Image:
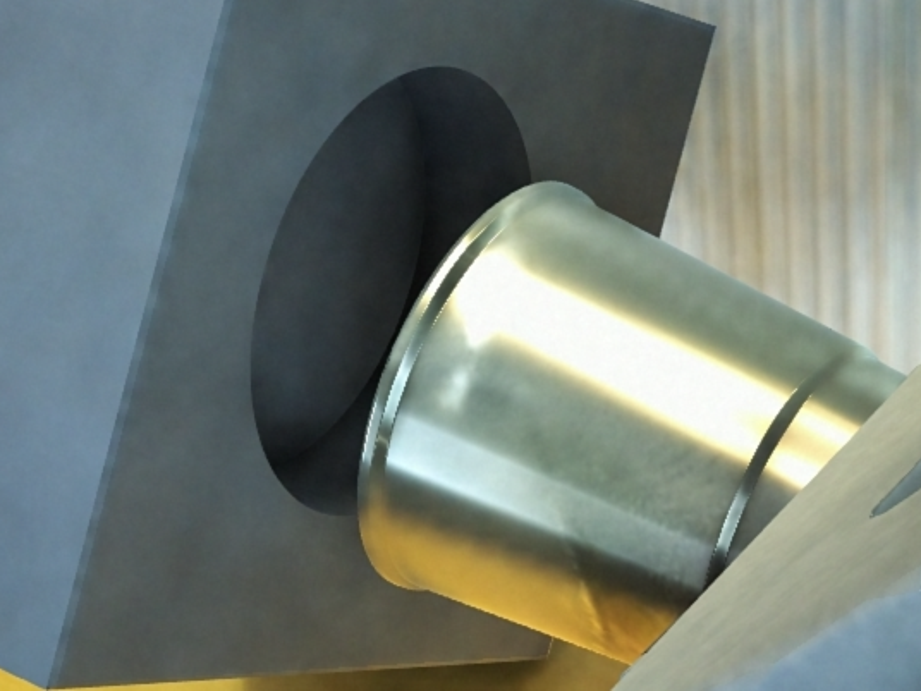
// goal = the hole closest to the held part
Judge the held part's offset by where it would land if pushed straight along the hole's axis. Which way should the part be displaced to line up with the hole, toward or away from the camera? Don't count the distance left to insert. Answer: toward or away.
toward
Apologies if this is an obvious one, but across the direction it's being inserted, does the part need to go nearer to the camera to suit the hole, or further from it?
nearer
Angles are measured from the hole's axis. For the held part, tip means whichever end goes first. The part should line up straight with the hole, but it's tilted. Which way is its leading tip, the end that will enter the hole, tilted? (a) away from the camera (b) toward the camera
b
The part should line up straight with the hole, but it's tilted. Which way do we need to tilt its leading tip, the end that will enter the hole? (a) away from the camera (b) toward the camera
a
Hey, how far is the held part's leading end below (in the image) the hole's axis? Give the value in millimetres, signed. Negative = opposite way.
+8.9
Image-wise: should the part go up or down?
Up
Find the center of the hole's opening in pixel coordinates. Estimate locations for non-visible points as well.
[400, 293]
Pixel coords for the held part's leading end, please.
[482, 384]
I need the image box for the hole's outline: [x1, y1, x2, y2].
[251, 67, 532, 516]
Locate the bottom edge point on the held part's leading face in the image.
[399, 584]
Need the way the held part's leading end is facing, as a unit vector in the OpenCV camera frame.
[-0.81, -0.34, 0.48]
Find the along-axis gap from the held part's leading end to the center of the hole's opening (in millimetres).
11.1 mm
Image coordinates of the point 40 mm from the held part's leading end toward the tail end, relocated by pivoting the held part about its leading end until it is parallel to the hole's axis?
[714, 462]
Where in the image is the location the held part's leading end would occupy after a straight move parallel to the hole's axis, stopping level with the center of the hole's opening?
[422, 363]
